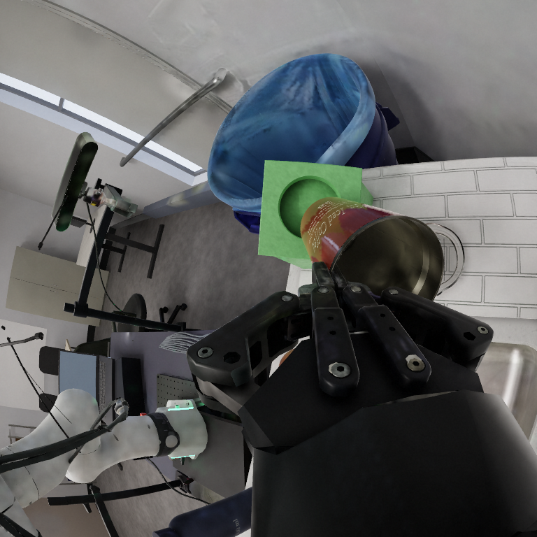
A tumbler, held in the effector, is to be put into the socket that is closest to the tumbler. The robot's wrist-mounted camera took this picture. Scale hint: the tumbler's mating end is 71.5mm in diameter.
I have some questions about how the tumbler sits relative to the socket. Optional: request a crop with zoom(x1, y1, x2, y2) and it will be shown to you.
zoom(260, 110, 460, 310)
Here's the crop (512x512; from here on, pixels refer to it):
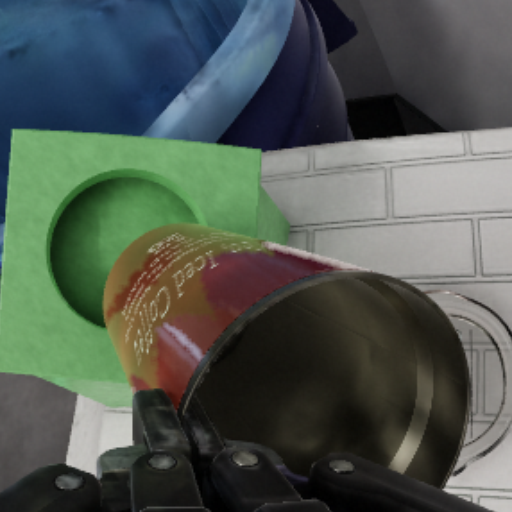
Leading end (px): [180, 301]
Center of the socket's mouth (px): [129, 250]
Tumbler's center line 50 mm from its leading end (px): [218, 334]
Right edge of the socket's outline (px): [212, 252]
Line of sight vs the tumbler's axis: 22°
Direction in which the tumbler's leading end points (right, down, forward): [-0.07, -0.39, 0.92]

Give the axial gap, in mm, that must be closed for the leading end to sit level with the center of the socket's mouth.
Unclear when looking along the axis: probably 5 to 37 mm. A side view would settle it.
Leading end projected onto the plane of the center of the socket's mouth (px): [176, 301]

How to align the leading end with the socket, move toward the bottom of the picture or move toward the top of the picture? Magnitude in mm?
Up, 22.7 mm

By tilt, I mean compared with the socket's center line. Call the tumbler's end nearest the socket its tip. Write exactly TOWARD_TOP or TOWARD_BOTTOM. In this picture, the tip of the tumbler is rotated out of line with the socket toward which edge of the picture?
TOWARD_TOP

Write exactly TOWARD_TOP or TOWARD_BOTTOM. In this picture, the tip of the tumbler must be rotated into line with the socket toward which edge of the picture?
TOWARD_BOTTOM

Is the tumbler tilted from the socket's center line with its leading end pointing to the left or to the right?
Left

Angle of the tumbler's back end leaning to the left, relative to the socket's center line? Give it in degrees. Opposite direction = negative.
-11

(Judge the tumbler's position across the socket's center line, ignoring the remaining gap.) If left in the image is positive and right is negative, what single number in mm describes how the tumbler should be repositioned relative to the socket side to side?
+22.0 mm

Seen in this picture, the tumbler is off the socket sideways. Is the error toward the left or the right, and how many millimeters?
Toward the right, 22.0 mm
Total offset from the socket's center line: 31.6 mm
